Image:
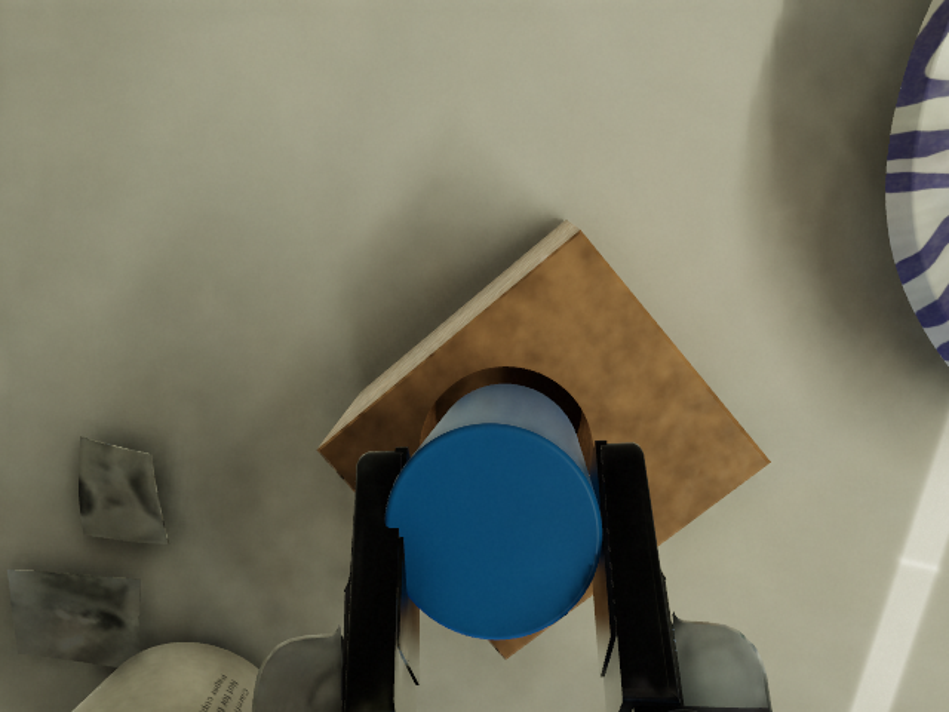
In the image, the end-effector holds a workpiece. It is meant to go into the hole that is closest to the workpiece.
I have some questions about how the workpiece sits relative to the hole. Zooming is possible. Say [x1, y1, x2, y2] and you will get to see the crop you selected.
[390, 282, 820, 712]
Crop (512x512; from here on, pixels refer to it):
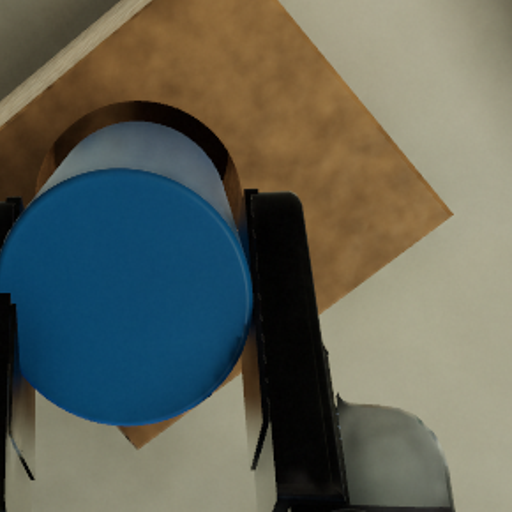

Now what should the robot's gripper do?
Swing the workpiece's rear end 8 degrees further from the camera, pivoting on its leading end. Then slide it straight in.
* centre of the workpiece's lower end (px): (138, 208)
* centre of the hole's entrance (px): (138, 201)
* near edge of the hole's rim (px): (143, 100)
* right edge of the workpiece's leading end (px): (227, 213)
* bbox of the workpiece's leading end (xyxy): [51, 121, 226, 295]
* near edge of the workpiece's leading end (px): (143, 120)
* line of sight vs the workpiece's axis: 9 degrees
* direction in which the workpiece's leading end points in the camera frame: [0.05, -0.05, 1.00]
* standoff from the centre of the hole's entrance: 4.9 mm
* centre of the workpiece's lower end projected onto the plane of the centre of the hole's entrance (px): (139, 200)
